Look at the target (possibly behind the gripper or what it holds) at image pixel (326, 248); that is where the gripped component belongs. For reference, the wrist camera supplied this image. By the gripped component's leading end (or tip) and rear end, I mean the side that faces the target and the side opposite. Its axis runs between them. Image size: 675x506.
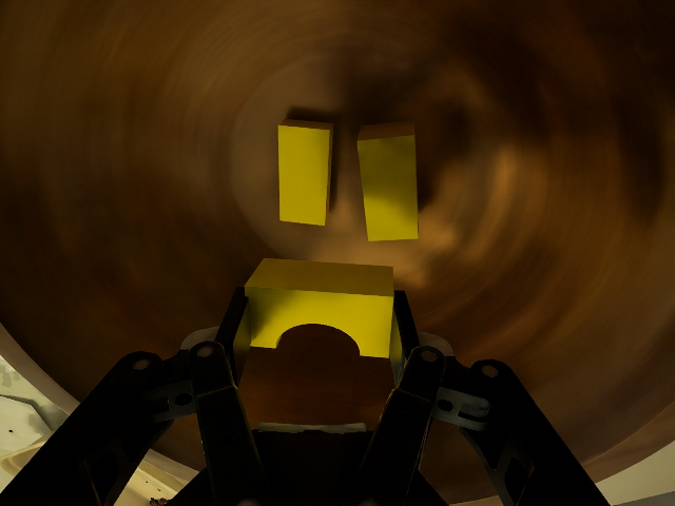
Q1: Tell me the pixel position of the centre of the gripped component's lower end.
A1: (327, 289)

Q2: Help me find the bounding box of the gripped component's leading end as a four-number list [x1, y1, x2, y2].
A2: [264, 257, 392, 320]

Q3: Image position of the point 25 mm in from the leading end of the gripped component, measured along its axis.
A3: (319, 317)

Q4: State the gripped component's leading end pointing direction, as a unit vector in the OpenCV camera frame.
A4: [0.11, -0.38, 0.92]

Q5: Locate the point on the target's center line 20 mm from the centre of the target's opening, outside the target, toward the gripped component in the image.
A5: (318, 273)

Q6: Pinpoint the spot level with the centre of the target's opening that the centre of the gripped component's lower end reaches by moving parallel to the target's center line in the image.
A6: (328, 284)

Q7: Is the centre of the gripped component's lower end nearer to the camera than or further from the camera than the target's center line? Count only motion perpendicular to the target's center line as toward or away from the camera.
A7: further

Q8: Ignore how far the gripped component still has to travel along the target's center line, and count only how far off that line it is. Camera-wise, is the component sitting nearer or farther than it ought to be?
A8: farther

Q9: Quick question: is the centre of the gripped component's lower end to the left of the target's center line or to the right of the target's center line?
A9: right

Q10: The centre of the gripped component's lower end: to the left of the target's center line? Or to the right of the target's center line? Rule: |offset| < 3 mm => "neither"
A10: right

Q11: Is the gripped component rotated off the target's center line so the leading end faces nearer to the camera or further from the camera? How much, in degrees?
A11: further, 10 degrees

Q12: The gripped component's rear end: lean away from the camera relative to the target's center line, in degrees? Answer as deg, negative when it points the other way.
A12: -10

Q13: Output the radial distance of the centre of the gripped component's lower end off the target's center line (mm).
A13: 20.7 mm
